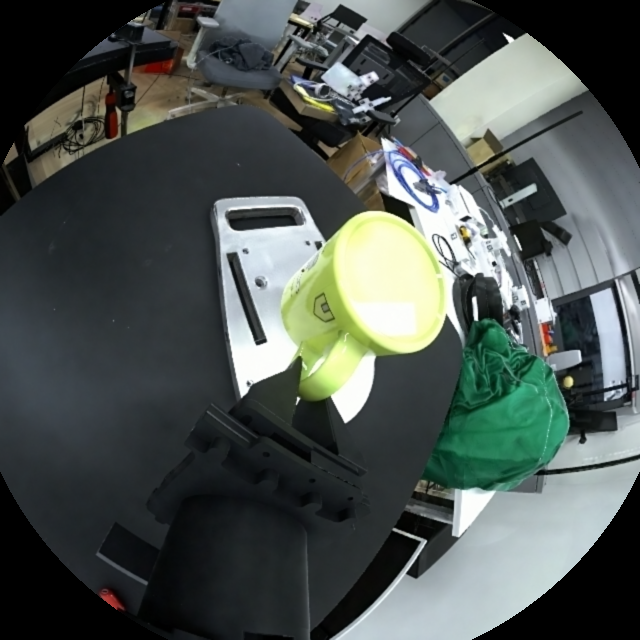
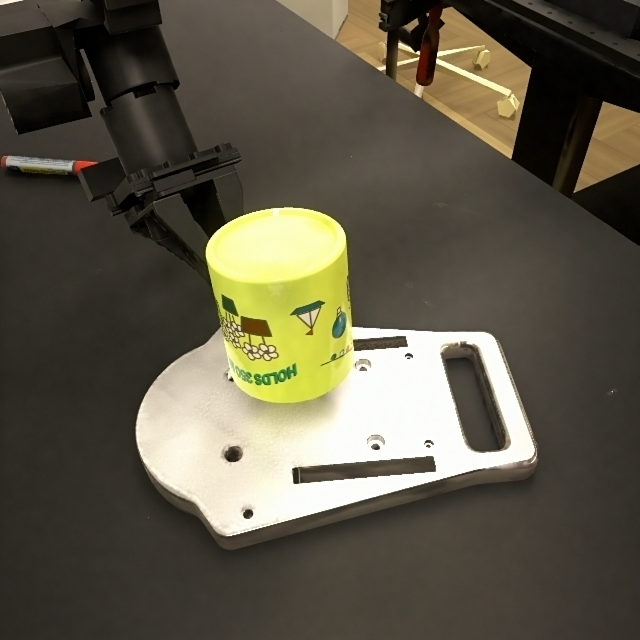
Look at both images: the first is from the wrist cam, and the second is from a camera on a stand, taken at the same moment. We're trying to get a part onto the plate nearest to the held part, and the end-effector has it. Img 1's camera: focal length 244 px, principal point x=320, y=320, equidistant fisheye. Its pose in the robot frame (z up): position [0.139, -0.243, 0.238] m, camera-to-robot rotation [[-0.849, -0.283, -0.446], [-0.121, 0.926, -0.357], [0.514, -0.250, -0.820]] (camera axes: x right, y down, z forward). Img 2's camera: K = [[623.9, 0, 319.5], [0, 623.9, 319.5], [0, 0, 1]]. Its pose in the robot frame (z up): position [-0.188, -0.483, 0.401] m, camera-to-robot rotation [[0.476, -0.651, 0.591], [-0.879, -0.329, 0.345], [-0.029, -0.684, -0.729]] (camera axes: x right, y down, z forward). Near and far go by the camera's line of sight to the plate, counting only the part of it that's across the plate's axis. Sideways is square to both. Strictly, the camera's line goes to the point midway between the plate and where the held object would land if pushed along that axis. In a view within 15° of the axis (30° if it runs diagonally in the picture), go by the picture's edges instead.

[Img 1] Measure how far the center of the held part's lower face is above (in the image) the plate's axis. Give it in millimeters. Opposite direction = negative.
-21.6
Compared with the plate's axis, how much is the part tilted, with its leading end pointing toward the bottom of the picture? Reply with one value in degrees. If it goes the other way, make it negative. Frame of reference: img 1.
0
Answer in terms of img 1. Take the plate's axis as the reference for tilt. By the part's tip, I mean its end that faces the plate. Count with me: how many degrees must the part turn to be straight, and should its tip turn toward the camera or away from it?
9 degrees, toward the camera.
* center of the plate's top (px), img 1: x=299, y=301
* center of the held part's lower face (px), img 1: x=327, y=310
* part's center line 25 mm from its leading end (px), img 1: x=341, y=304
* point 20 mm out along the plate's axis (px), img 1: x=308, y=295
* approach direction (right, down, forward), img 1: [-0.51, 0.25, 0.82]
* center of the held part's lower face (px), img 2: x=292, y=359
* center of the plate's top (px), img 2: x=328, y=404
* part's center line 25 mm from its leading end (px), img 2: x=288, y=331
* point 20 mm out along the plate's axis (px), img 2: x=327, y=388
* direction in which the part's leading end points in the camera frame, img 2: [0.08, 0.78, 0.62]
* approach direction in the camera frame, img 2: [0.03, 0.68, 0.73]
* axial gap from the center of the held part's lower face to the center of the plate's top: 48.0 mm
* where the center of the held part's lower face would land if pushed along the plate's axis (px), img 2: x=296, y=400
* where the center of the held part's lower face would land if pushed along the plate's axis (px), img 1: x=302, y=323
